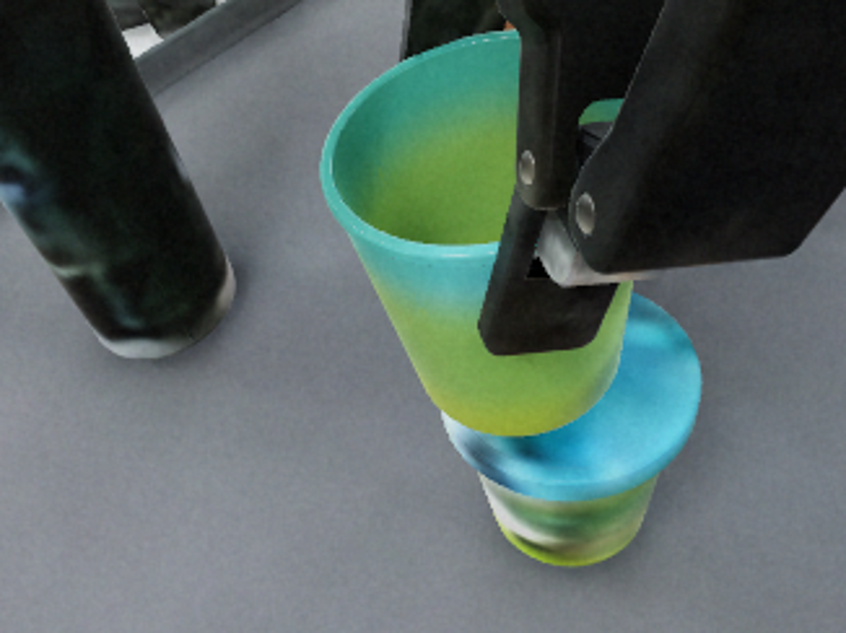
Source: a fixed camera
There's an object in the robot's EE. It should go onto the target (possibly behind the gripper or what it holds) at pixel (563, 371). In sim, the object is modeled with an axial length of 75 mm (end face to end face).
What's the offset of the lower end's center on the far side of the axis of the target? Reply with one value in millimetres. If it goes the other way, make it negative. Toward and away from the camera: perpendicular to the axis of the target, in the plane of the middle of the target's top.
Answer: -7.9
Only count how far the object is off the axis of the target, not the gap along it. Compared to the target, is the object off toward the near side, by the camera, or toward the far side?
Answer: Toward the near side, 7.9 mm.
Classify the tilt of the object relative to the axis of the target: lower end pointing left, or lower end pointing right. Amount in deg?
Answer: Right, 2°
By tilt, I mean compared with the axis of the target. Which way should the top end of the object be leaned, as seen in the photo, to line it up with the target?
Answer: Right
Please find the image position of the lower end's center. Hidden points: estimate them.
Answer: (517, 357)
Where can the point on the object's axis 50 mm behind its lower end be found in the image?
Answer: (495, 222)
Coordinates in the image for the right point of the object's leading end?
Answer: (618, 349)
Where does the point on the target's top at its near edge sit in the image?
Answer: (572, 483)
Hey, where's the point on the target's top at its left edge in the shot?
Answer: (436, 378)
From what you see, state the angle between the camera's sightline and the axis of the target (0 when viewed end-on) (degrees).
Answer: 36°
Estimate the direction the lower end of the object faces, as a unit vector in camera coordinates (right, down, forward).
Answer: [0.27, 0.57, 0.77]
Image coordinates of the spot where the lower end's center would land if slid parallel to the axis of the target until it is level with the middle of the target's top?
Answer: (520, 396)
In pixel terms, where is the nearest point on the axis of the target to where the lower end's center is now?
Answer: (562, 331)
